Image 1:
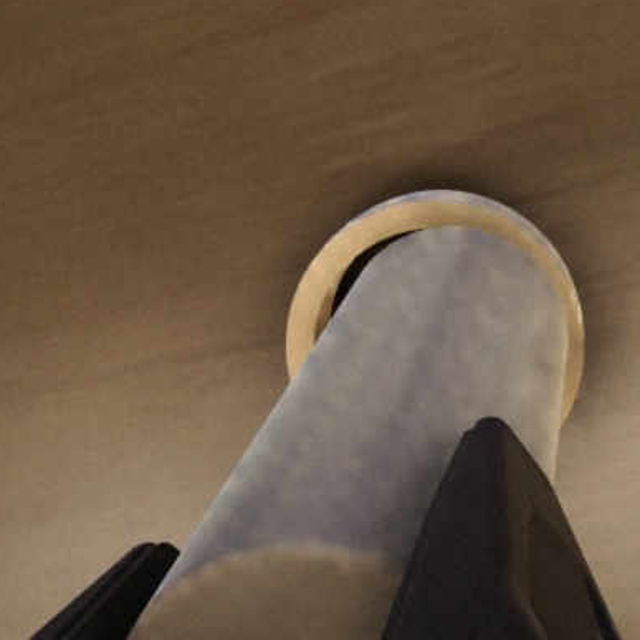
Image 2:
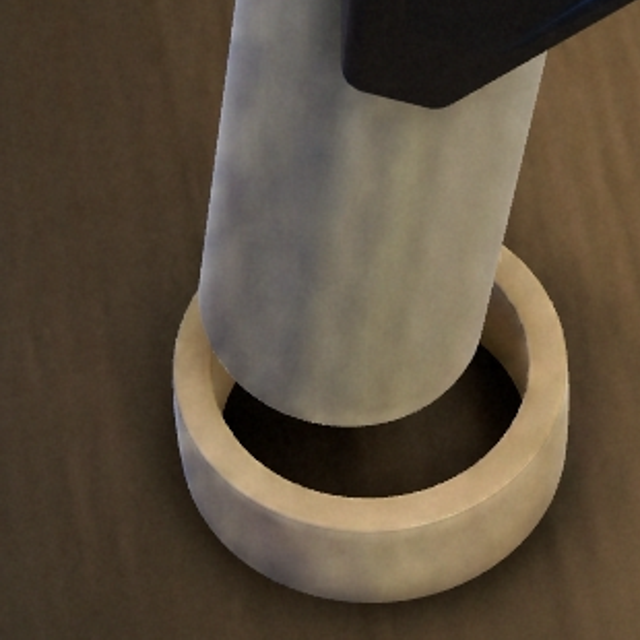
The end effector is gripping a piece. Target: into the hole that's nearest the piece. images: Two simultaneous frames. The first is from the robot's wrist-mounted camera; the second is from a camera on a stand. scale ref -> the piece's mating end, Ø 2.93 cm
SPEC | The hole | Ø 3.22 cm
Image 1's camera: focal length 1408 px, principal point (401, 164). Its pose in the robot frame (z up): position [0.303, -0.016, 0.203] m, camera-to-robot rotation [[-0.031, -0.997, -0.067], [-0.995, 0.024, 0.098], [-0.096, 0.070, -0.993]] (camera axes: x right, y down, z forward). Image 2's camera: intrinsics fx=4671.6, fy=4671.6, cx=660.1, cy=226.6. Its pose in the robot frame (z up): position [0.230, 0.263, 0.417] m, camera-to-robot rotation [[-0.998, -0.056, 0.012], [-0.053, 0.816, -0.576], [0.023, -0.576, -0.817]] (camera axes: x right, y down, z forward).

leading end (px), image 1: (455, 332)
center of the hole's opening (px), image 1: (433, 348)
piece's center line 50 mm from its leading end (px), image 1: (401, 498)
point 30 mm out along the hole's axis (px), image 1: (413, 400)
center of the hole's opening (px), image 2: (370, 362)
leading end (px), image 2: (341, 304)
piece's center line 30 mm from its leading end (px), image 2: (371, 147)
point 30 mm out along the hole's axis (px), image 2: (361, 192)
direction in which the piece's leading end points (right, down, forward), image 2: [-0.15, 0.52, 0.84]
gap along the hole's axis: 5.2 mm
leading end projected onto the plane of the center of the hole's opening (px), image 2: (343, 332)
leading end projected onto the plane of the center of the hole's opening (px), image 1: (457, 325)
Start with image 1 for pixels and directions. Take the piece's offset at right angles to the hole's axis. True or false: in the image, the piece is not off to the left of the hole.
True
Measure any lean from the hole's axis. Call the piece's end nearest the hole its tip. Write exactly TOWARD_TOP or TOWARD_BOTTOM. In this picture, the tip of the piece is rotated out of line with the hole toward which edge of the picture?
TOWARD_TOP
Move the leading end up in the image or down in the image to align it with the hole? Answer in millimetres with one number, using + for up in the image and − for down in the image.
-3.2
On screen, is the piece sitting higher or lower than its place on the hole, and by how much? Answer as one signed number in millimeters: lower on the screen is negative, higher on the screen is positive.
+3.2 mm
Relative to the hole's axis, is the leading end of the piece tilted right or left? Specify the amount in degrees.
right, 3°
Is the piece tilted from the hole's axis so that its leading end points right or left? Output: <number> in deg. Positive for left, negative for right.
-3
